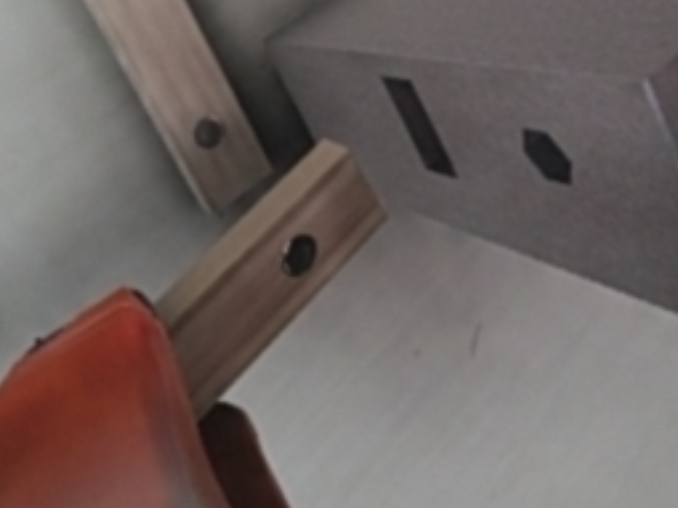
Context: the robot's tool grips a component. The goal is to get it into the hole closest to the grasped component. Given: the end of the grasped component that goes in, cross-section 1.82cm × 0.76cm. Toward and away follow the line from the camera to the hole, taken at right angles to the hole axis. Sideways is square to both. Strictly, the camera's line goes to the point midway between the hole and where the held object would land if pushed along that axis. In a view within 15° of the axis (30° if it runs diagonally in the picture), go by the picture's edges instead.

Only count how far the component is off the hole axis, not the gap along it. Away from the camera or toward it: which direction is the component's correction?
Toward the camera.
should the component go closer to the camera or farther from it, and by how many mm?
closer to the camera, 3 mm
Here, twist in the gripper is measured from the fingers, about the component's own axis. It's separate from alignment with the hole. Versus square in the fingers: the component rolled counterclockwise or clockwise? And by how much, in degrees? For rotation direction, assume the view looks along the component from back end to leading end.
2° clockwise
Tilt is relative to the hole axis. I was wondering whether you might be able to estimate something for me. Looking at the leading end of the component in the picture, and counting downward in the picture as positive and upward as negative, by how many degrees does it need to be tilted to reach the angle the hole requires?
+8°
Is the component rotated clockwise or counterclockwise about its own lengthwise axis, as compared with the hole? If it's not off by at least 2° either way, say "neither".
clockwise
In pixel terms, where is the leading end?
x=356, y=177
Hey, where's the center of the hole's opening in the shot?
x=419, y=126
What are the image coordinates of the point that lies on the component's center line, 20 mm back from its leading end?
x=279, y=256
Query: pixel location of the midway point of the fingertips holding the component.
x=143, y=387
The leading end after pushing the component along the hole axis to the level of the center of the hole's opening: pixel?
x=416, y=132
